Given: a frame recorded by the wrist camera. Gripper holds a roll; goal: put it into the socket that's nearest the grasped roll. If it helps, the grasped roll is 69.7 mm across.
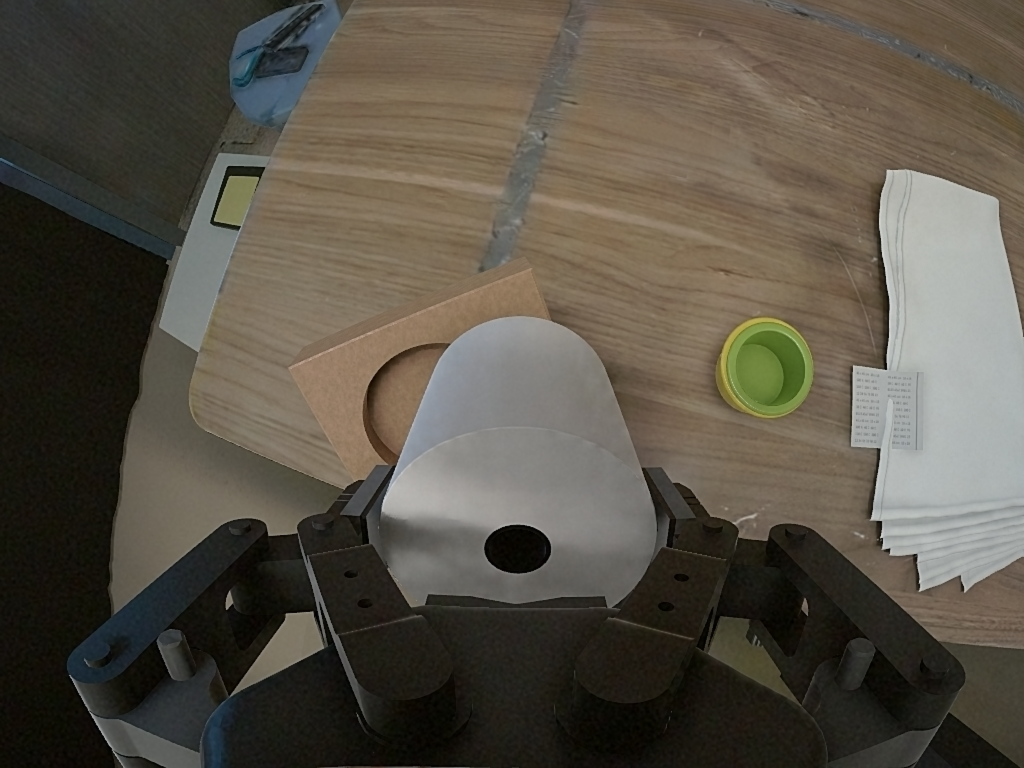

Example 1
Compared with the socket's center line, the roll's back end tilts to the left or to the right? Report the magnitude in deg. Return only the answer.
7° left
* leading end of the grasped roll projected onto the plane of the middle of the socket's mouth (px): (512, 375)
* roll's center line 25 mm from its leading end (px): (519, 437)
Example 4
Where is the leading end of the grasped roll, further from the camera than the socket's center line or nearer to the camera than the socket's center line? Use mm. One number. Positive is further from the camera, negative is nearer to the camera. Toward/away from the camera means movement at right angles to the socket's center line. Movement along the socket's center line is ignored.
-17.9
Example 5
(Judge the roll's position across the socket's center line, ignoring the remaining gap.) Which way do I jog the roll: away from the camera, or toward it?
away
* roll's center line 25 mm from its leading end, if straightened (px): (528, 437)
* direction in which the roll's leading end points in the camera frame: [0.02, -0.41, 0.91]
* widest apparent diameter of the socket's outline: 158 px
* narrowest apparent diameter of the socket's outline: 140 px
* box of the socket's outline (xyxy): [362, 343, 520, 483]
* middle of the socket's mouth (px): (441, 418)
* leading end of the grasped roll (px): (519, 404)
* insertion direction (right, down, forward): [-0.10, -0.41, 0.91]
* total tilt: 7°
